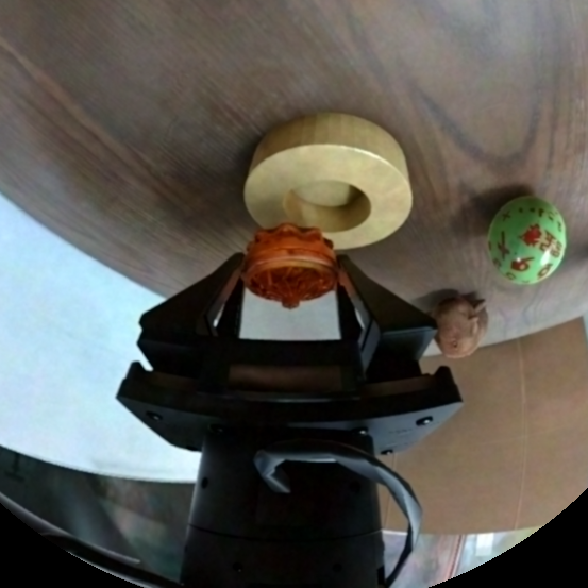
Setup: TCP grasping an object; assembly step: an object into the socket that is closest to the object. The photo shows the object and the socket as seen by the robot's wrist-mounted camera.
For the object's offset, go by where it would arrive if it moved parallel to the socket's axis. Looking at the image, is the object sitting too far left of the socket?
Yes

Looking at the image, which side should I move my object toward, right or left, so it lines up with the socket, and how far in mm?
Right, 19.3 mm

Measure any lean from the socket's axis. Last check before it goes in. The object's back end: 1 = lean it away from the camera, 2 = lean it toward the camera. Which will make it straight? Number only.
1

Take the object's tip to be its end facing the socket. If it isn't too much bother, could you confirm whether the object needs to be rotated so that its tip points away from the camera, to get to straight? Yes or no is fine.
No

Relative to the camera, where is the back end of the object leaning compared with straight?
Toward the camera

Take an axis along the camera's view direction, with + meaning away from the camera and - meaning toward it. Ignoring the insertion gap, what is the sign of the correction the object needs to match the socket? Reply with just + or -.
-

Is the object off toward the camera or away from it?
away

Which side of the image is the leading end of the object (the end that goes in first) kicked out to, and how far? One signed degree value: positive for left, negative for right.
7.8°
